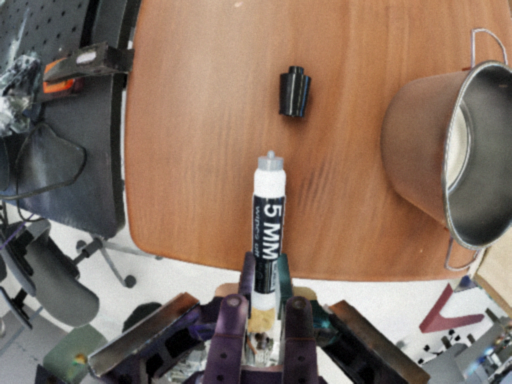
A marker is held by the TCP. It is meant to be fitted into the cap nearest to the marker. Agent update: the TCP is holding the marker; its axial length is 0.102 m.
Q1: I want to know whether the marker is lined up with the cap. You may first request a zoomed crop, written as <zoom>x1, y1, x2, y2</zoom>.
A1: <zoom>190, 80, 350, 240</zoom>
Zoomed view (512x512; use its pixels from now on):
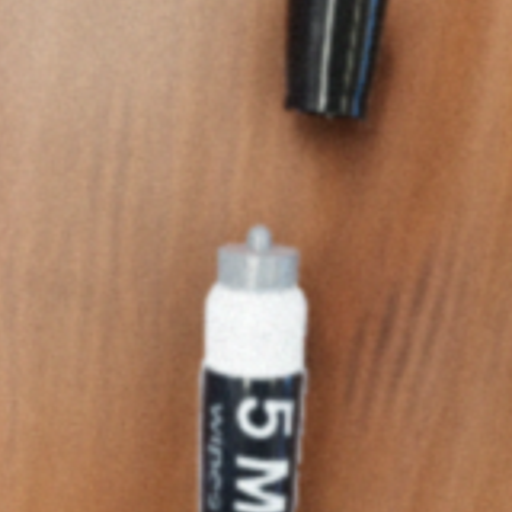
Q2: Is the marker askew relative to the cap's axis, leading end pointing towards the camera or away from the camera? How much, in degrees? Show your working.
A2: If it were straight, the marker would be seen about 98° from end-on
It's seen about 97° from end-on
Its back end leans 98 - 97 = 1° towards the camera, so its leading end points away from the camera
Final answer: Away, 1 degree
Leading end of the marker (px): [259, 225]
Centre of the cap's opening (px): [324, 114]
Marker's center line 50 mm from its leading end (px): [247, 504]
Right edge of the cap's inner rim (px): [364, 120]
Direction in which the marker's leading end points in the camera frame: [0.03, -0.95, -0.30]
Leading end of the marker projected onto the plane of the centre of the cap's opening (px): [272, 106]
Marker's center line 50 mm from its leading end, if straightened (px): [227, 500]
